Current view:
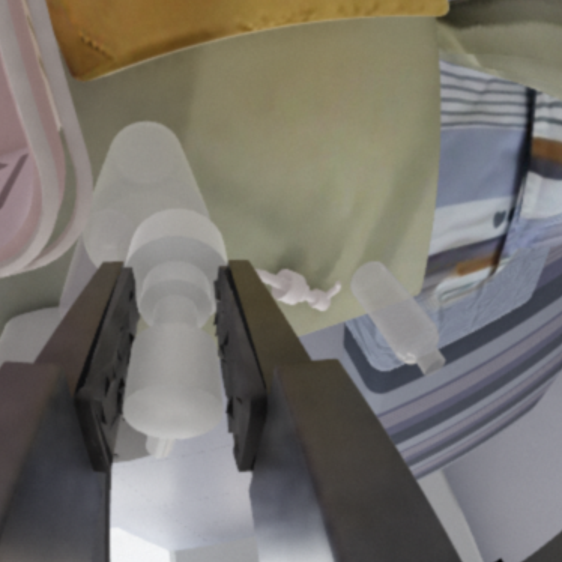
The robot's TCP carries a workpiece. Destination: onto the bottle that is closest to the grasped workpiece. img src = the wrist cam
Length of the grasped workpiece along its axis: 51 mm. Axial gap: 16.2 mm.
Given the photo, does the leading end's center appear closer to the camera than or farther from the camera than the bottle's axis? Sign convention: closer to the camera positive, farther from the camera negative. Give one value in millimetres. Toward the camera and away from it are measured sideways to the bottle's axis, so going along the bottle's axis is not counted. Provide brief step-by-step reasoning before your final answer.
Leading end at [177, 251], bottle at [147, 254]
Gap along the axis ≈ 16.2 mm
Pushed straight on, it lands at [172, 224]
Its miss has a component of 27.4 px closer to the camera
Scale that way ≈ 2.79 px/mm
Offset = 27.4 / 2.79 = 9.8 mm
=> 9.8
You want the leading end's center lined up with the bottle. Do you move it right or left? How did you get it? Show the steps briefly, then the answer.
Leading end at [177, 251], bottle at [147, 254]
Gap along the axis ≈ 16.2 mm
Pushed straight on, it lands at [172, 224]
Its miss has a component of 27.9 px right
Scale that way ≈ 3.2 px/mm
Offset = 27.9 / 3.2 = 8.7 mm
=> Left
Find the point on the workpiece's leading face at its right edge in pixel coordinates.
[224, 249]
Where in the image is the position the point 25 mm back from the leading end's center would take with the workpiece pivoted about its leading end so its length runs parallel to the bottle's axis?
[188, 312]
